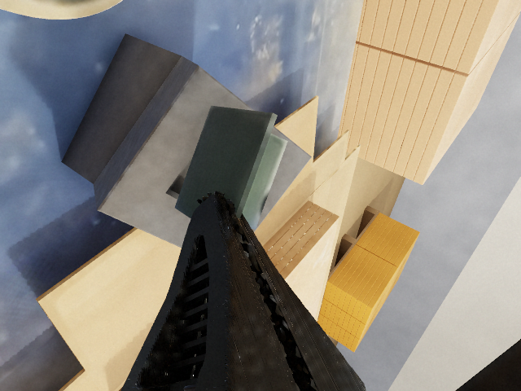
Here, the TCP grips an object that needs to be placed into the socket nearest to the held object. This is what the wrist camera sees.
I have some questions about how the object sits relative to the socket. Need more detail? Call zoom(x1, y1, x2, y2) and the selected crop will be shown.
zoom(50, 0, 370, 320)
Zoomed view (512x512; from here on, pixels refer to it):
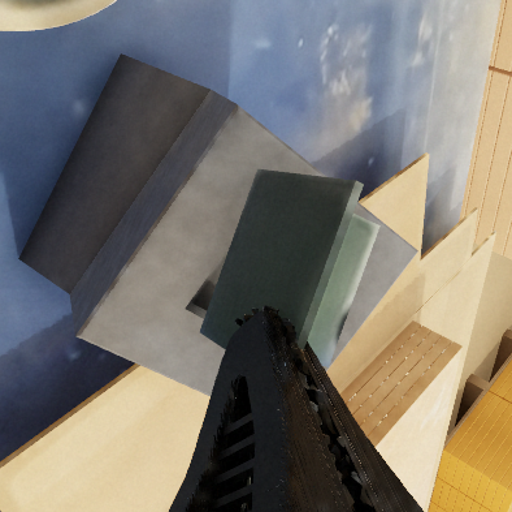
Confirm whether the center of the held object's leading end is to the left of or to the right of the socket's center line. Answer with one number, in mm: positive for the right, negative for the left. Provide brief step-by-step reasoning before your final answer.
Leading end at (293, 274), socket at (278, 283)
Gap along the axis ≈ 30.2 mm
Pushed straight in, it lands at (261, 239)
Its miss has a component of 14.8 px to the left
Scale that way ≈ 2.95 px/mm
Offset = 14.8 / 2.95 = 5.0 mm
Answer: -5.0
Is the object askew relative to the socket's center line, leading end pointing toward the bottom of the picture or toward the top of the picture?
Down
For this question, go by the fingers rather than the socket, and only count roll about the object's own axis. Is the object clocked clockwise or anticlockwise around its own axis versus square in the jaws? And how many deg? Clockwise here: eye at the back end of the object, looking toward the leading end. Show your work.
Across its leading end, its midline runs from (266, 350) to (321, 199)
Square in the fingers, that would run from (269, 350) to (318, 197)
So it's rolled about 2° clockwise
Answer: Clockwise, 2°
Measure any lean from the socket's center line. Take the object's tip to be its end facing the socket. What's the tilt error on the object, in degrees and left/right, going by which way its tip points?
11° left
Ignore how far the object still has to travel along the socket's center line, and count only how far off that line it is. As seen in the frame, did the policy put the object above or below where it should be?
Above
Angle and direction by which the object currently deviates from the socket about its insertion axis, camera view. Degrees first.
11° counterclockwise
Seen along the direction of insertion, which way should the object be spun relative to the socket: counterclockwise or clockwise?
It should be spun clockwise.
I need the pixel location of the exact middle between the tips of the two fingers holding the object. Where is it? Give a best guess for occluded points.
(260, 320)
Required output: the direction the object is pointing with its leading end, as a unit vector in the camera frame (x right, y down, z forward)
[-0.57, -0.24, 0.79]
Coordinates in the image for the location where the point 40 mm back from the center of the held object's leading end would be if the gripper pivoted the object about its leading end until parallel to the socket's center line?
(354, 340)
